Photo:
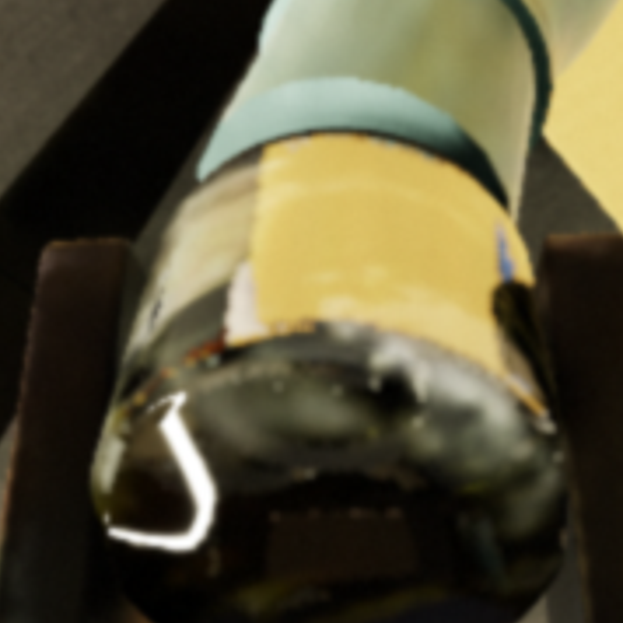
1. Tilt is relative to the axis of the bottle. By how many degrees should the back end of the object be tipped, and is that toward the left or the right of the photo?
11°, toward the left.
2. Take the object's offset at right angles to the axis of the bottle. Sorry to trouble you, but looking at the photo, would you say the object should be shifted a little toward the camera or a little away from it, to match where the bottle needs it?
toward
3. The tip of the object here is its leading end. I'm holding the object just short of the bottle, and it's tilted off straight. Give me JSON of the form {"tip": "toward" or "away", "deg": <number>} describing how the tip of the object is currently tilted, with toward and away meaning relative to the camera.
{"tip": "away", "deg": 7}
